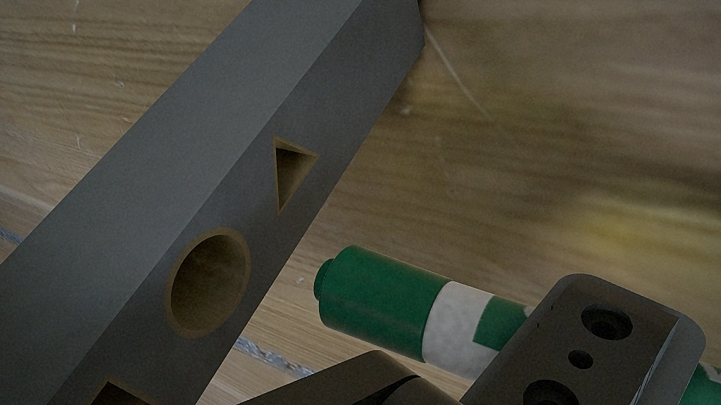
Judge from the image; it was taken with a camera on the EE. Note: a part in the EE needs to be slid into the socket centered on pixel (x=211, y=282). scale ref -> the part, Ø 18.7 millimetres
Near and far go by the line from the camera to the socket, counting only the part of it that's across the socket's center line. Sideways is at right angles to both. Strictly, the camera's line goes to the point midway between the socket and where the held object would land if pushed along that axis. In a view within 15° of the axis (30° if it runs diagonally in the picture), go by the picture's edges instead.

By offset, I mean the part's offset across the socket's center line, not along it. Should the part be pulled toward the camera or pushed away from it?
pulled

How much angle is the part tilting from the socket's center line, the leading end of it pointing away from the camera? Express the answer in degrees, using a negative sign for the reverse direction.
0
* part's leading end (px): (326, 279)
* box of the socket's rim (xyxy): [170, 234, 245, 330]
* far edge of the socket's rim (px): (239, 291)
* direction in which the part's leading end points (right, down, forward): [-0.85, -0.23, 0.47]
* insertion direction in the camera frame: [-0.86, -0.23, 0.46]
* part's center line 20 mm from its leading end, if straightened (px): (407, 309)
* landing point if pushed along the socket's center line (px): (264, 257)
